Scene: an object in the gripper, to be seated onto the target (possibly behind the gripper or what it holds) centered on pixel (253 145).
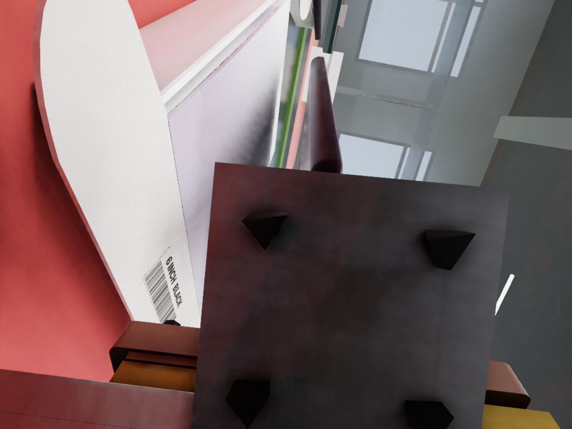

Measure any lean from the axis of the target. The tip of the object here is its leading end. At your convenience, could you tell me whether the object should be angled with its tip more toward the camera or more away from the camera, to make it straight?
Away

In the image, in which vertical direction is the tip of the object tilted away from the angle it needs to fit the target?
Down

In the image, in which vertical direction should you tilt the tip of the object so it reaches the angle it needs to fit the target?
Up

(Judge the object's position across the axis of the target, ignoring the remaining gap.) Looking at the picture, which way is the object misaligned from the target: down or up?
Down

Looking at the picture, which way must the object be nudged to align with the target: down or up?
Up
